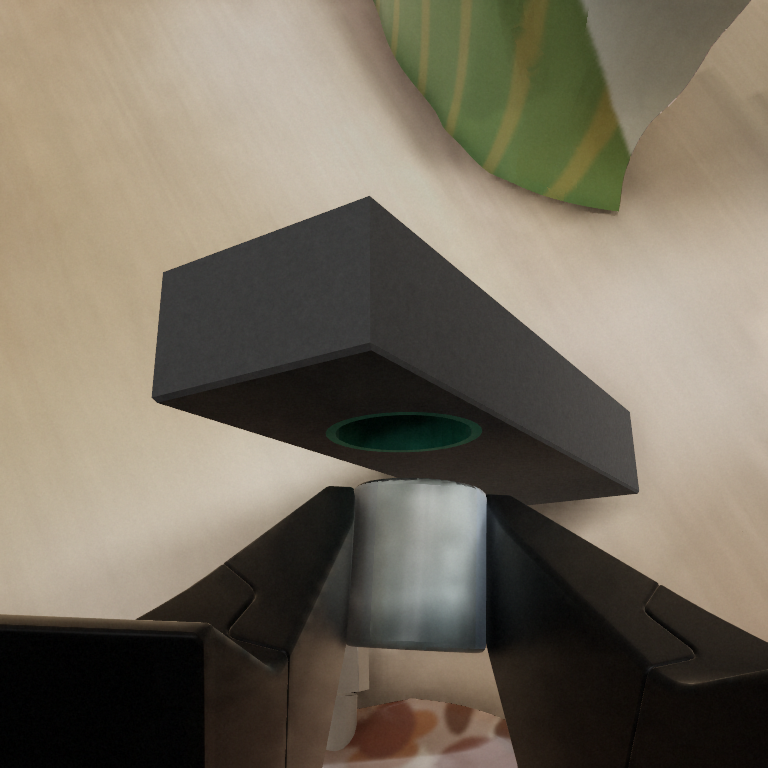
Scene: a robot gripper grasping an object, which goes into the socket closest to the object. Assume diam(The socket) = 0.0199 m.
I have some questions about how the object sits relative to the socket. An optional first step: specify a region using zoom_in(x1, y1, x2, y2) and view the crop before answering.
zoom_in(290, 390, 650, 750)
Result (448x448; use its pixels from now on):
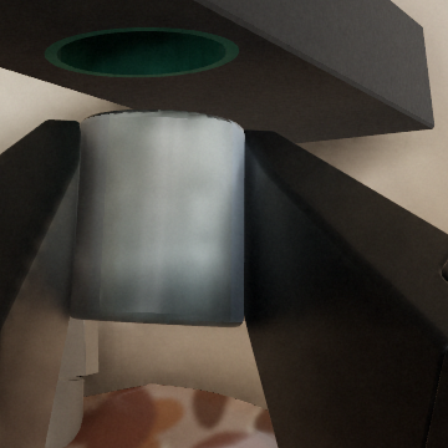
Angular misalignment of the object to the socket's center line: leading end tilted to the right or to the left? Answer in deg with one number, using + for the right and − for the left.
3
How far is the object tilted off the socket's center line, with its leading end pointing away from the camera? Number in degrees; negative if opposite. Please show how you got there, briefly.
If it were straight, the object would be seen about 79° from end-on
It's seen about 79° from end-on
Its tail end leans 79 - 79 = 0°
So: 0
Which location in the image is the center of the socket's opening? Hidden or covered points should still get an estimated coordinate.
(141, 54)
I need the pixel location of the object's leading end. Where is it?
(161, 124)
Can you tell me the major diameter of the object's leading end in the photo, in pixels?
166 px
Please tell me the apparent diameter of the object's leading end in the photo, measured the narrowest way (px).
32 px
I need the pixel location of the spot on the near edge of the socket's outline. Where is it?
(140, 31)
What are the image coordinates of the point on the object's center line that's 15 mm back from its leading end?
(156, 260)
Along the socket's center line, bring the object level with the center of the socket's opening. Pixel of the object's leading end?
(159, 54)
